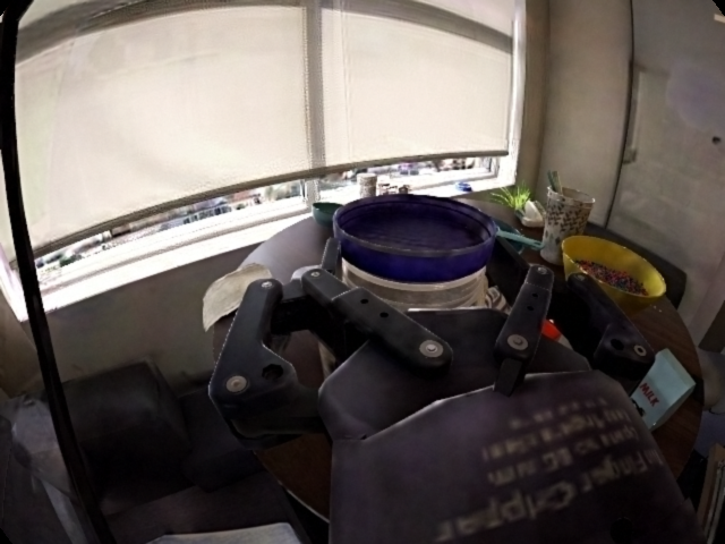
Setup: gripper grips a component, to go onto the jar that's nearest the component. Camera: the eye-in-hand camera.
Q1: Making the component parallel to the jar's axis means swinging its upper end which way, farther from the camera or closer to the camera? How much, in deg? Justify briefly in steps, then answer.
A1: If it were straight, the component would be seen about 65° from end-on
It's seen about 66° from end-on
Its upper end leans 66 - 65 = 1° farther from the camera, so its leading end points closer to the camera
=> 1 deg closer
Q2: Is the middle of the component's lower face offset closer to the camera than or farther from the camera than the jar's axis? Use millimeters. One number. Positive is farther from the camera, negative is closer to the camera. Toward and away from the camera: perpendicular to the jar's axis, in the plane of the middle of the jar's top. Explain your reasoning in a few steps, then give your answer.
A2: Leading end at [413, 242], jar at [413, 244]
Gap along the axis ≈ 4.3 mm
Pushed straight on, it lands at [413, 248]
Its miss has a component of 3.9 px closer to the camera
Scale that way ≈ 0.74 px/mm
Offset = 3.9 / 0.74 = 5.3 mm
=> -5.3
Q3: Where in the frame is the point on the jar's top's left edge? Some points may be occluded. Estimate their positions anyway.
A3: [340, 239]
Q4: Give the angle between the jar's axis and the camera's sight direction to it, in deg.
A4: 64
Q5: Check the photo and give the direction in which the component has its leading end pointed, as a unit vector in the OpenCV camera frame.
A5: [0.01, 0.86, 0.50]
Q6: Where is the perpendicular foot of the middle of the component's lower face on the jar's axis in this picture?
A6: [413, 238]
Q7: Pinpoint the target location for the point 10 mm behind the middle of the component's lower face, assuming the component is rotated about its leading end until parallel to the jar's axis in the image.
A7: [414, 226]
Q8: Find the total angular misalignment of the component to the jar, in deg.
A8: 1
